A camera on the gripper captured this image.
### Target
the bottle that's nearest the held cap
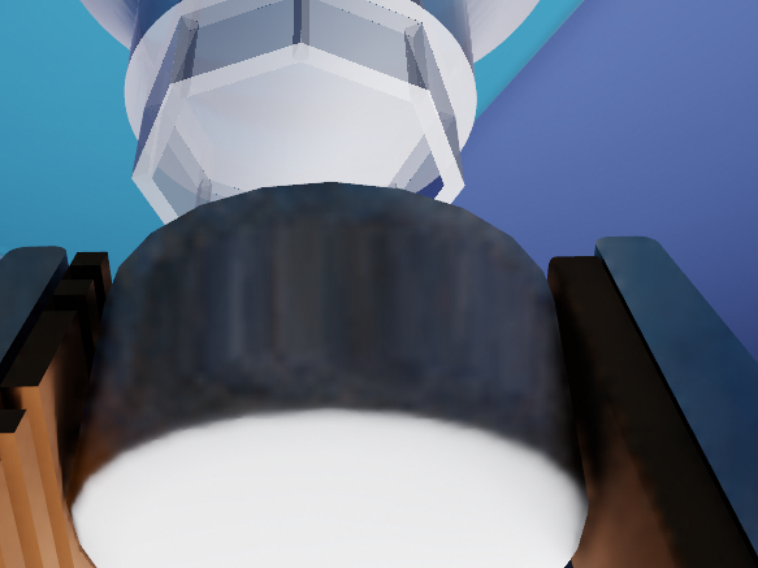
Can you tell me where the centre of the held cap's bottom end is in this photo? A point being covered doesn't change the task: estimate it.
(330, 329)
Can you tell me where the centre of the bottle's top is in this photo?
(299, 183)
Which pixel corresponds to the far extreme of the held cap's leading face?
(325, 441)
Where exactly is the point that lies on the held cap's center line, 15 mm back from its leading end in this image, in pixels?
(327, 536)
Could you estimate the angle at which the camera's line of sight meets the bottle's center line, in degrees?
44 deg
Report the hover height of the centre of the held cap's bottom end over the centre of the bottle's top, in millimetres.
12.4 mm
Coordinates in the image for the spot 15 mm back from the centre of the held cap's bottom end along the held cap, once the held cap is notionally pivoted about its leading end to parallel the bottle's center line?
(329, 535)
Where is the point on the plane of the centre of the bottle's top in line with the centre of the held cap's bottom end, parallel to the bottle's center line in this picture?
(330, 198)
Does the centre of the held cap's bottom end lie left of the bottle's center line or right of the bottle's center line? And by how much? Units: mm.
right, 2.3 mm
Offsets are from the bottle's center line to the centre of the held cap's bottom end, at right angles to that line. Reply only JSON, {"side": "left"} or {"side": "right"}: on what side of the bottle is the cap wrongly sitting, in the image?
{"side": "right"}
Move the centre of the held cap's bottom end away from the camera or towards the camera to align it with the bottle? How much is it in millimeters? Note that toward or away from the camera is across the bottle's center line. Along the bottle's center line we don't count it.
towards, 1.6 mm
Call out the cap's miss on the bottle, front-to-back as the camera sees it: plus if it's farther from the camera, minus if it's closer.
+1.6 mm
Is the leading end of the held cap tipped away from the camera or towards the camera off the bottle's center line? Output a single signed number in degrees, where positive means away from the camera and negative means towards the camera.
-1
